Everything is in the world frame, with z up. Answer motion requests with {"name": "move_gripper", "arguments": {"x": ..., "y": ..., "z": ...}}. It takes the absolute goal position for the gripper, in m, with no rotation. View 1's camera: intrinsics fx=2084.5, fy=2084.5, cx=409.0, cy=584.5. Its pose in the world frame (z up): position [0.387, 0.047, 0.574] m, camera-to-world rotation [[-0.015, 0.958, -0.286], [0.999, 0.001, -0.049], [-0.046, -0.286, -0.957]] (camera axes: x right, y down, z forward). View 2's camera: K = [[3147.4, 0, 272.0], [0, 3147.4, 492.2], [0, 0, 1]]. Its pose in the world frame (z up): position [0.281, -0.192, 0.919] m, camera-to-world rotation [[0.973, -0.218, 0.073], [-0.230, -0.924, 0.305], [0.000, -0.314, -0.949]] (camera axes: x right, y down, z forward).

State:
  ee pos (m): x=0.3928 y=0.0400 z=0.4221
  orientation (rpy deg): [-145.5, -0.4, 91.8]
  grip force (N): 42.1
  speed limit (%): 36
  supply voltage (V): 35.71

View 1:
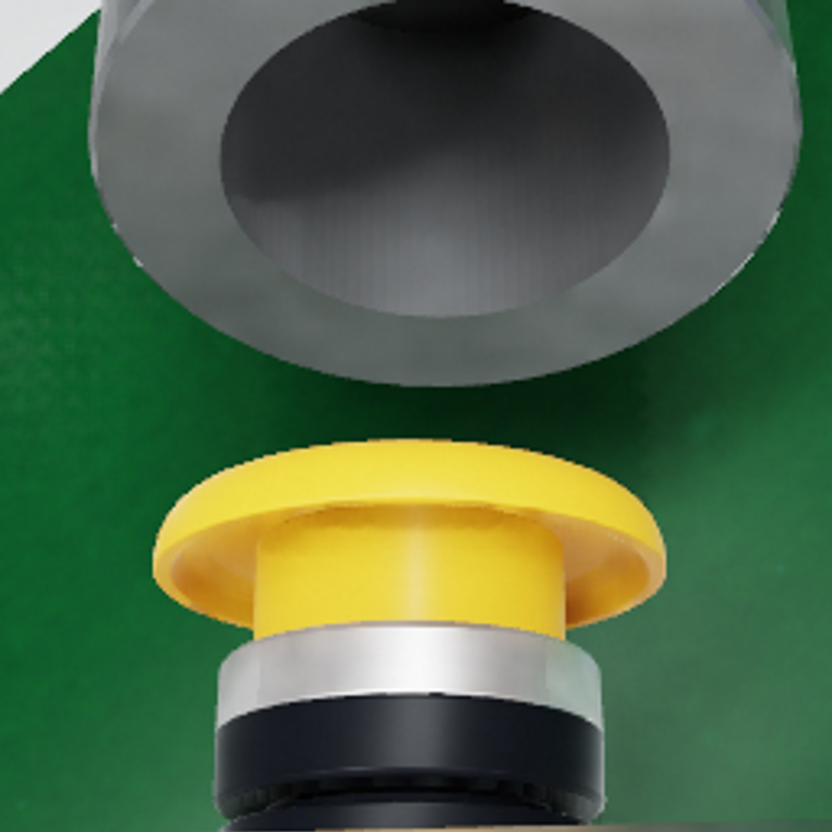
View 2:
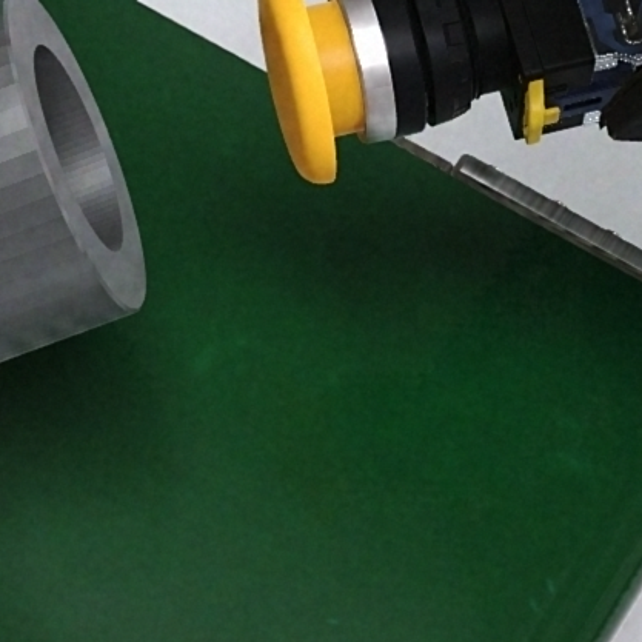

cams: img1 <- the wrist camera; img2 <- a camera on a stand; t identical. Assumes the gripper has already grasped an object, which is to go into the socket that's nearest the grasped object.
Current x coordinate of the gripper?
0.3928 m
